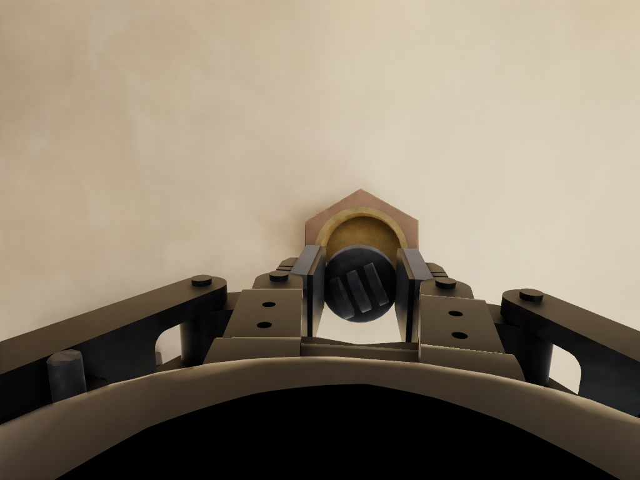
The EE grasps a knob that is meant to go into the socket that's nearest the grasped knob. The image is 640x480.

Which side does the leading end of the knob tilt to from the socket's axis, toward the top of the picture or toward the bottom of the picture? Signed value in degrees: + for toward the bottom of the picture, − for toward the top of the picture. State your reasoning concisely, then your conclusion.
Leading end at (359, 280)
20 mm back along its center line: (359, 296)
If it were straight, that would be at (353, 283)
The difference has a component of 13.4 px toward the bottom of the picture
At about 3.13 px/mm, that's 13.4 / 3.13 = 4.3 mm
Its tail end leans asin(4.3 / 20) = 12° that way, so its leading end points toward the top of the picture
Answer: -12

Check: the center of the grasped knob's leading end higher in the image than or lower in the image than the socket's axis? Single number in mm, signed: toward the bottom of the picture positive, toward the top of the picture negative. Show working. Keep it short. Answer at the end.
Leading end at (359, 280), socket at (360, 253)
Gap along the axis ≈ 4.1 mm
Pushed straight in, it lands at (360, 279)
Its miss has a component of 26.2 px toward the bottom of the picture
Scale that way ≈ 2.67 px/mm
Offset = 26.2 / 2.67 = 9.8 mm
Answer: 9.8

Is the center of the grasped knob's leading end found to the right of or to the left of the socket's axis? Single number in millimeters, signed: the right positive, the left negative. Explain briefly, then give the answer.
Leading end at (359, 280), socket at (360, 253)
Gap along the axis ≈ 4.1 mm
Pushed straight in, it lands at (360, 279)
Its miss has a component of 0.1 px to the right
Scale that way ≈ 2.66 px/mm
Offset = 0.1 / 2.66 = 0.0 mm
Answer: 0.0
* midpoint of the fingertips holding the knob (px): (360, 280)
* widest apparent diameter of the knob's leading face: 74 px
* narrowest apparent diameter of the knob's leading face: 71 px
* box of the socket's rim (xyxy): [320, 213, 401, 294]
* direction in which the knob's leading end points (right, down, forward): [0.10, -0.17, 0.98]
